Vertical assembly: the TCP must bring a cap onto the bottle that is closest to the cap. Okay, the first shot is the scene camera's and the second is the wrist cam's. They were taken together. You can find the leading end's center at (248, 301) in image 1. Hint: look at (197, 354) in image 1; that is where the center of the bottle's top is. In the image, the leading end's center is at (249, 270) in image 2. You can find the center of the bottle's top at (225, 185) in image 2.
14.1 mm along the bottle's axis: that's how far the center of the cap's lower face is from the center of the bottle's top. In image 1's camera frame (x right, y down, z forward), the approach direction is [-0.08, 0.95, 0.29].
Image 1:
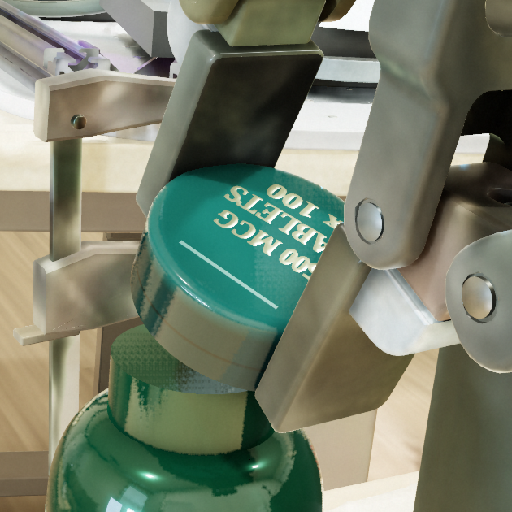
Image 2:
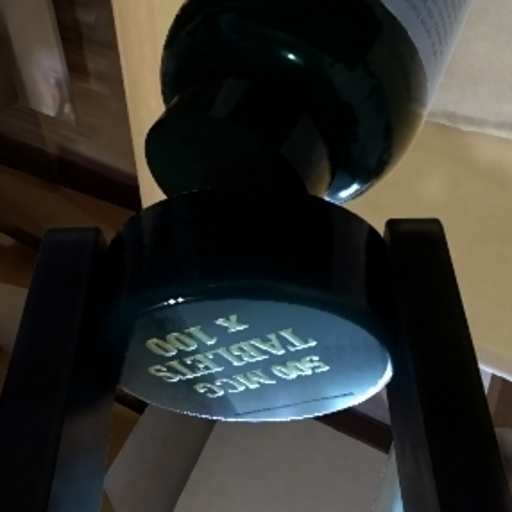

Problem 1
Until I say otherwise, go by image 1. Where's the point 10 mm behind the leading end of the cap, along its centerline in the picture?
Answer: (264, 257)
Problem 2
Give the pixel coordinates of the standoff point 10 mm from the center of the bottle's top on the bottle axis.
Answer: (202, 301)
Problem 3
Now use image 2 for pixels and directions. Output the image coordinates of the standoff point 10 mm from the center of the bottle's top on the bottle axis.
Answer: (195, 231)
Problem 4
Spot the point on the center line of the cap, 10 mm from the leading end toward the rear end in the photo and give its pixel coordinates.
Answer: (247, 337)
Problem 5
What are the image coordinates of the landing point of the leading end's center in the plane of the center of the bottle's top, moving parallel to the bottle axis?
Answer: (288, 199)
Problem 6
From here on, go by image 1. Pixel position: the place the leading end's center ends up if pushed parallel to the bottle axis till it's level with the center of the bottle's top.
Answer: (240, 379)
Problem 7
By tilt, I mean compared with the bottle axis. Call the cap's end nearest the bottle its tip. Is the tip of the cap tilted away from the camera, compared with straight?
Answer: Yes
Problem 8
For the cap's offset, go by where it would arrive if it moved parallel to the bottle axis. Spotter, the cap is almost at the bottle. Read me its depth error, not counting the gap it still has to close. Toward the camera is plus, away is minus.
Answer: +8.2 mm
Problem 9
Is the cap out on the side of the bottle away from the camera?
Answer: No
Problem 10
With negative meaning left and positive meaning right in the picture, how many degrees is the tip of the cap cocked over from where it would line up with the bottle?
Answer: -11°
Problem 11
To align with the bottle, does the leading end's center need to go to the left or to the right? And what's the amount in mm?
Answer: 7.7 mm left
